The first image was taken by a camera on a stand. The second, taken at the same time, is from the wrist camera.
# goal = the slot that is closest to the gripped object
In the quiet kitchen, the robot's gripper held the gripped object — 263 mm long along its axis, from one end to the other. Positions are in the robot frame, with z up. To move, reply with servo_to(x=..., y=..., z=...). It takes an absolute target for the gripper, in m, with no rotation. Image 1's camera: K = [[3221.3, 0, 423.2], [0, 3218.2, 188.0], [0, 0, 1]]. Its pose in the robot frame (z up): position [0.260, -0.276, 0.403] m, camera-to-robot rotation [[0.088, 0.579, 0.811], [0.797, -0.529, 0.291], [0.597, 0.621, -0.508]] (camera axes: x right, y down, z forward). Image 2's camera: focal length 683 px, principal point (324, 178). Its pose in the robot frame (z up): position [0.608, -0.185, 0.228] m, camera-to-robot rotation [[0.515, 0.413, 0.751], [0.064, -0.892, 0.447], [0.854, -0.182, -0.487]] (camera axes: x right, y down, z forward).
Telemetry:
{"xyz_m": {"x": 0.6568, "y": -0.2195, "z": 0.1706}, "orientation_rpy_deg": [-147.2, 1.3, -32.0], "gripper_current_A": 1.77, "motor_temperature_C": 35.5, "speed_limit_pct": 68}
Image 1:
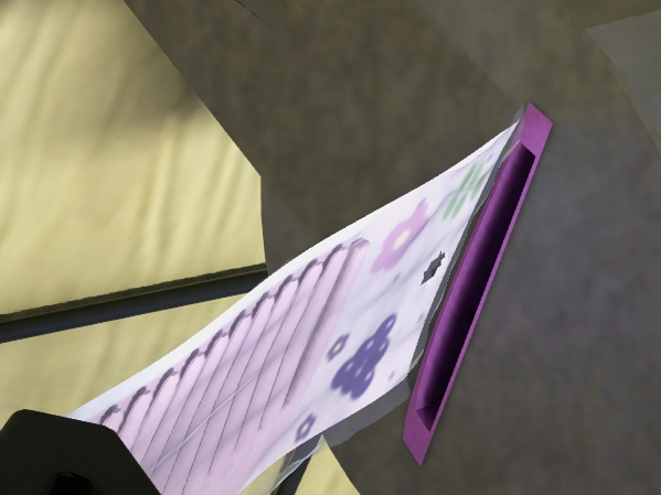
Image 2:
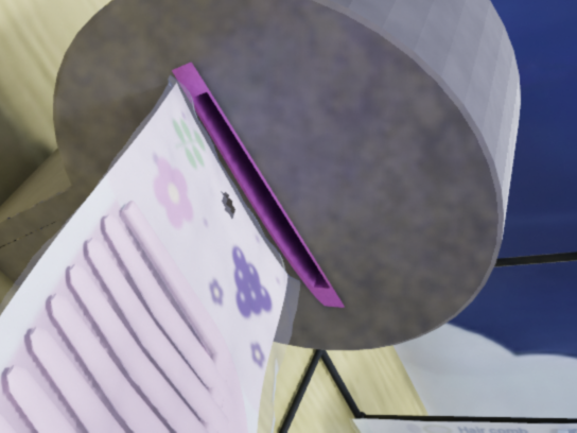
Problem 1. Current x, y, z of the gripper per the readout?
{"x": 0.6568, "y": -0.2195, "z": 0.1706}

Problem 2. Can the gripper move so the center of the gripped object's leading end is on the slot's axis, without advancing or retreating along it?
servo_to(x=0.6646, y=-0.2234, z=0.1719)
